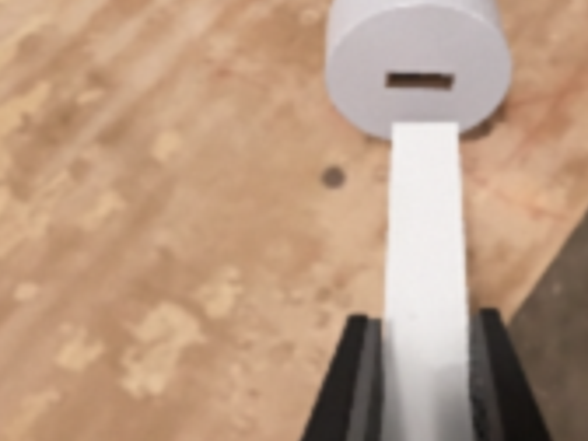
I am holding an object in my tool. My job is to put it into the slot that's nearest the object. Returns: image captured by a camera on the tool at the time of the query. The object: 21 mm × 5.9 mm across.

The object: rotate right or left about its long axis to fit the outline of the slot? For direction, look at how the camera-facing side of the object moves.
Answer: Right

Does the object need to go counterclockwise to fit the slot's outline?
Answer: No

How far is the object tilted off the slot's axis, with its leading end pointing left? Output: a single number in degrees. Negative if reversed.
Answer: -4

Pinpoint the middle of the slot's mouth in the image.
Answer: (419, 81)

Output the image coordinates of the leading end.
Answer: (425, 129)

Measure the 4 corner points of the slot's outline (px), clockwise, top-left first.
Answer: (389, 72), (451, 75), (448, 89), (388, 86)

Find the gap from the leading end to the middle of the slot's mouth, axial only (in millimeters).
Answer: 24 mm

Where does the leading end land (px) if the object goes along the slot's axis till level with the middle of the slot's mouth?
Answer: (420, 79)

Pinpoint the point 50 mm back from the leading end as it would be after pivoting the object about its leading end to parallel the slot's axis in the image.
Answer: (438, 261)
